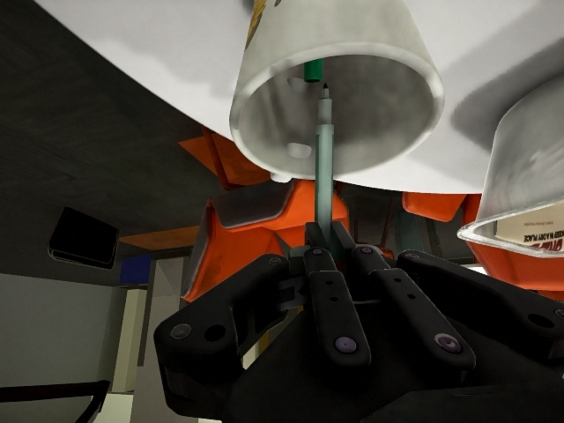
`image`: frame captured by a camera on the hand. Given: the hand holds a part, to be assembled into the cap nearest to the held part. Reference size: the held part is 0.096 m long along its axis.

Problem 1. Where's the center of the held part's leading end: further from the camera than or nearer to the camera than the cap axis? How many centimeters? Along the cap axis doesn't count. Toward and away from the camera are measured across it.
Hard to tell from this view: probably between 0.9 cm nearer and 0.1 cm further. I'd look again from closer, or from another side.
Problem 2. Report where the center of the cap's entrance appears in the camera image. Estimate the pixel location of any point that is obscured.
[313, 80]
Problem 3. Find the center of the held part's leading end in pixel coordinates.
[325, 83]
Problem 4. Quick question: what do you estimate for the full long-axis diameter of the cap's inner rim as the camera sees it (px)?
13
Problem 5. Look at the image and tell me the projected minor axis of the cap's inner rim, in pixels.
3
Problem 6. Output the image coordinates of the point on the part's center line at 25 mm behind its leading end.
[324, 132]
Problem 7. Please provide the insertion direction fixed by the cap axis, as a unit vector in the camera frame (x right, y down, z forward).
[-0.01, -0.98, -0.20]
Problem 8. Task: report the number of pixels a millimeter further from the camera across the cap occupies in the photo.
0.4
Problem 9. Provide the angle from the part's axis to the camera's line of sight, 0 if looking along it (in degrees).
78
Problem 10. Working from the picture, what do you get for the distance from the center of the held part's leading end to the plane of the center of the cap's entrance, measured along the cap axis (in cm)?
0.3
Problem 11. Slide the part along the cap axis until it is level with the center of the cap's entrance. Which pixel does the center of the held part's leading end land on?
[325, 77]
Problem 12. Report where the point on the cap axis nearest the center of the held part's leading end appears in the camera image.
[312, 85]
